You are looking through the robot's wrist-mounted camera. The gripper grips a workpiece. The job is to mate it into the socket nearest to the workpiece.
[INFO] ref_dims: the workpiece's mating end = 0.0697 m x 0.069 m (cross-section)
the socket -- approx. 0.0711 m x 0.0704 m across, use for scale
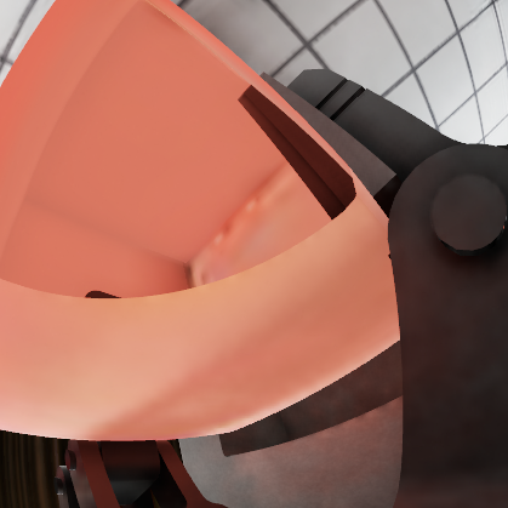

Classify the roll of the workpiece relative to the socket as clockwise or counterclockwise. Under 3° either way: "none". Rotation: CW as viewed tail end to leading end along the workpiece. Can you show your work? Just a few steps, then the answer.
Across its leading end, its midline runs from (204, 337) to (365, 200)
Matched to the socket, that would run from (202, 331) to (370, 206)
So it's rolled about 4° counterclockwise
Answer: Counterclockwise

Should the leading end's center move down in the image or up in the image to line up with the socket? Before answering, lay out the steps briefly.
Leading end at (274, 281), socket at (277, 315)
Gap along the axis ≈ 2.1 mm
Pushed straight in, it lands at (279, 282)
Its miss has a component of 31.9 px up in the image
Scale that way ≈ 3.39 px/mm
Offset = 31.9 / 3.39 = 9.4 mm
Answer: Down

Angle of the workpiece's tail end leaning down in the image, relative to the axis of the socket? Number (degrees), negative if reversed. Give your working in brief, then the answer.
Leading end at (274, 281)
50 mm back along its center line: (112, 217)
If it were straight, that would be at (113, 211)
The difference has a component of 5.2 px down in the image
At about 5.11 px/mm, that's 5.2 / 5.11 = 1.0 mm
Its tail end leans asin(1.0 / 50) = 1° that way, so its leading end points up in the image
Answer: 1

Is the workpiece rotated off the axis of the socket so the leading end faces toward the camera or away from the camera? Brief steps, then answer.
If it were straight, the workpiece would be seen about 43° from end-on
It's seen about 41° from end-on
Its tail end leans 43 - 41 = 2° toward the camera, so its leading end points away from the camera
Answer: Away

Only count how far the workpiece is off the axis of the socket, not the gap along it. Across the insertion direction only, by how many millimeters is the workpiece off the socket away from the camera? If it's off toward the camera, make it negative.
+3.2 mm

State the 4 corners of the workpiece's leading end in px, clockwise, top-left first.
(308, 140), (449, 303), (232, 432), (186, 264)

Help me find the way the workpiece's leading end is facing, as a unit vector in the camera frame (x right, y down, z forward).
[0.66, 0.37, 0.65]

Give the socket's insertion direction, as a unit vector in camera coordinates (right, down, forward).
[0.67, 0.39, 0.63]

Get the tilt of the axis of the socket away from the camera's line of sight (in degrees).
40°
